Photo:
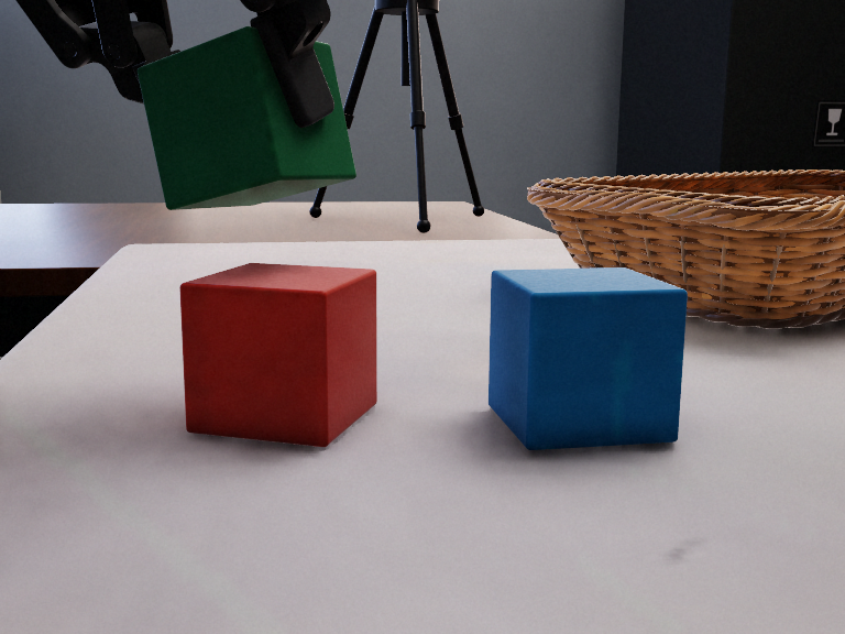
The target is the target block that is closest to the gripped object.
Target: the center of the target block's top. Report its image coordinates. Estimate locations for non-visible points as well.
[283, 275]
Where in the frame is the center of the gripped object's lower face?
[264, 194]
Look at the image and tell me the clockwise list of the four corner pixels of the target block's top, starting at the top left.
[177, 283], [249, 261], [378, 268], [324, 292]
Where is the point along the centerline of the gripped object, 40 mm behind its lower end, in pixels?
[241, 82]
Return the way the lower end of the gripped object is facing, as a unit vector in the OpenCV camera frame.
[0.20, 0.98, 0.05]
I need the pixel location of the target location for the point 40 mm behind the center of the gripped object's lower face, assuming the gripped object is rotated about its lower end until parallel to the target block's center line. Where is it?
[261, 78]
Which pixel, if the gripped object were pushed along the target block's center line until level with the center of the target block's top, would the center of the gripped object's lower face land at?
[266, 263]
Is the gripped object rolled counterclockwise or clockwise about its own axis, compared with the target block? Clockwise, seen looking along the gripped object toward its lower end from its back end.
clockwise
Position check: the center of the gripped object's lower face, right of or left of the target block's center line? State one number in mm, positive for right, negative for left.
-6
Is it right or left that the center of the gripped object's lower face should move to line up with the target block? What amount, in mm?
right, 6 mm
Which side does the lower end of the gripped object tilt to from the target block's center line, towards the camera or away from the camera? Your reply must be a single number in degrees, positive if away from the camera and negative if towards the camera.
-10
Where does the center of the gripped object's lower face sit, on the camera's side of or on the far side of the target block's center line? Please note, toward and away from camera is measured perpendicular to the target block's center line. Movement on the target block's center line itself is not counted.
far side
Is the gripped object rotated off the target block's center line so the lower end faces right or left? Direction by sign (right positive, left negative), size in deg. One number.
+10
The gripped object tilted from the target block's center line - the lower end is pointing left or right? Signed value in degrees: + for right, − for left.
+10
